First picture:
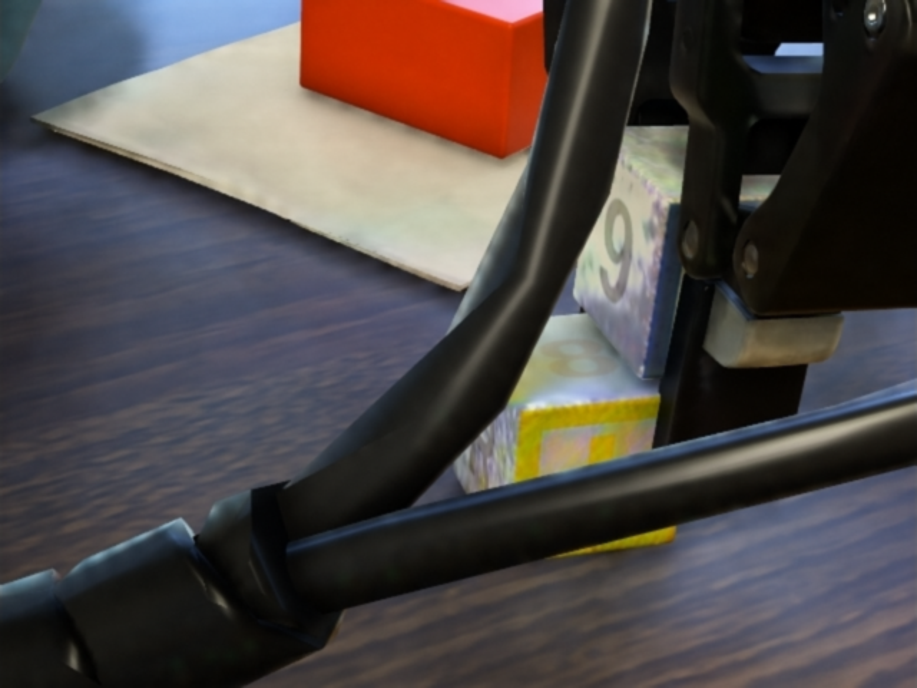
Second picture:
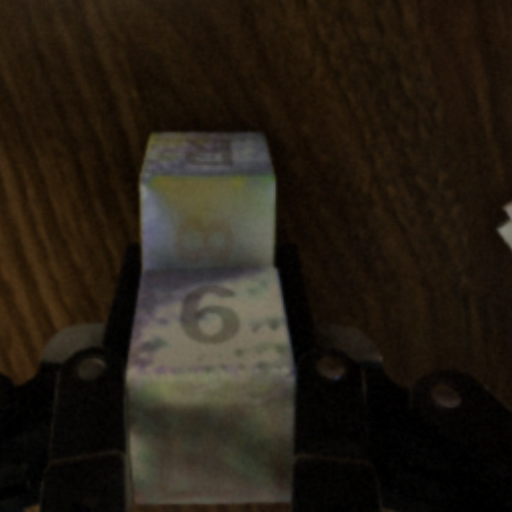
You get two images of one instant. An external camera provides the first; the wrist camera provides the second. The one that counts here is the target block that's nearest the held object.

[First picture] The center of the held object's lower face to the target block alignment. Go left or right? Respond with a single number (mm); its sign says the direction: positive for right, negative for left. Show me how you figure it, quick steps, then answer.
Leading end at (687, 334), target block at (576, 355)
Gap along the axis ≈ 1.5 mm
Pushed straight on, it lands at (686, 342)
Its miss has a component of 108.4 px right
Scale that way ≈ 6.23 px/mm
Offset = 108.4 / 6.23 = 17.4 mm
Answer: -17.4
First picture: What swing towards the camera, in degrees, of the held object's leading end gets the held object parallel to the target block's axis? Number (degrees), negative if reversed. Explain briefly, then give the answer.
Leading end at (687, 334)
10 mm back along its center line: (697, 279)
If it were straight, that would be at (693, 279)
The difference has a component of 0.6 px away from the camera
At about 2.71 px/mm, that's 0.6 / 2.71 = 0.2 mm
Its rear end leans asin(0.2 / 10) = 1° that way, so its leading end points towards the camera
Answer: -1
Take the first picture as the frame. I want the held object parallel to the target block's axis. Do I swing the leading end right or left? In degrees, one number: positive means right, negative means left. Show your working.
Leading end at (687, 334)
10 mm back along its center line: (697, 279)
If it were straight, that would be at (693, 279)
The difference has a component of 3.7 px right
At about 6.28 px/mm, that's 3.7 / 6.28 = 0.6 mm
Its rear end leans asin(0.6 / 10) = 3° that way, so its leading end points left
Answer: +3
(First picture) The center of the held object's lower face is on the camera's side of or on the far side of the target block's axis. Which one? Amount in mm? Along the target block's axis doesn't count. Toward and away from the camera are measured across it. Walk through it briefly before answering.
The first picture: leading end at (687, 334), target block at (576, 355)
The second picture: leading end at (210, 323), target block at (207, 240)
Let g be the gap along the axis, d the offset away from the first picture's camera, and s the offset to the right in the first picture
s ≈ 17.4 mm
In the first picture it looks 5.0 mm out along the axis: 0.88 g + 0.47 d - 0.01 s = 5.0
In the second picture it looks 0.4 mm across the axis (right is positive): 0.91 d - 0.41 s = 0.4
Solving: g = 1.5 mm, d = 8.3 mm
Answer: 8.3 mm to the far side
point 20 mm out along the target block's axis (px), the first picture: (586, 242)
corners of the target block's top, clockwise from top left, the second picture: (138, 178), (276, 177), (274, 300), (141, 301)
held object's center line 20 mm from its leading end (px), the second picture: (211, 395)
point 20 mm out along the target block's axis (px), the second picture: (208, 295)
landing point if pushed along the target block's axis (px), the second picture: (210, 318)
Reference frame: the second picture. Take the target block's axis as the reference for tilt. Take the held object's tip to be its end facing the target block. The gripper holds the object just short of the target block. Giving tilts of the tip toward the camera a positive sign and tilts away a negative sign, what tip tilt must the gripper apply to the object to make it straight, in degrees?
-4°
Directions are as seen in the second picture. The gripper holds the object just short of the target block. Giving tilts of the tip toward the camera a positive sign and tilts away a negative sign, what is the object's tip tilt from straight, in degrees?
+4°
